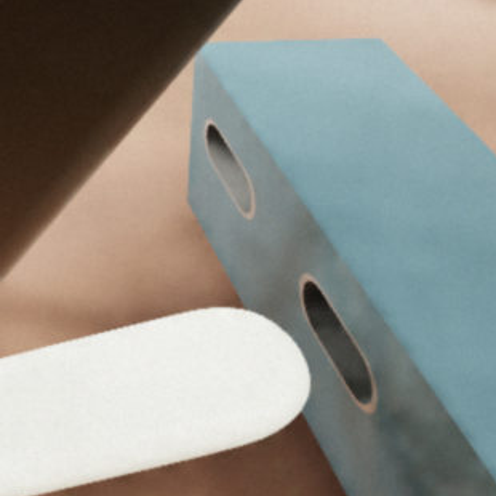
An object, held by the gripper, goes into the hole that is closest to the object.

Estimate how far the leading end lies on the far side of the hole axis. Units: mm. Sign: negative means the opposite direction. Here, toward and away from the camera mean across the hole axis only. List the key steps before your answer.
Leading end at (299, 353), hole at (335, 340)
Gap along the axis ≈ 8.0 mm
Pushed straight in, it lands at (348, 340)
Its miss has a component of 12.2 px towards the camera
Scale that way ≈ 2.53 px/mm
Offset = 12.2 / 2.53 = 4.8 mm
So: -4.8
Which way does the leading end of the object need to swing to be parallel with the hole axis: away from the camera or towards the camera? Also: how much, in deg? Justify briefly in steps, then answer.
If it were straight, the object would be seen about 70° from end-on
It's seen about 64° from end-on
Its rear end leans 70 - 64 = 6° towards the camera, so its leading end points away from the camera
So: towards, 6°
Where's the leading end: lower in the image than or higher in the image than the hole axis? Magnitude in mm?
lower, 0.6 mm
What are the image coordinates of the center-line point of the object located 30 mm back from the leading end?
(80, 407)
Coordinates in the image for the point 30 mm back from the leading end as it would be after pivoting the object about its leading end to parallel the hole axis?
(76, 412)
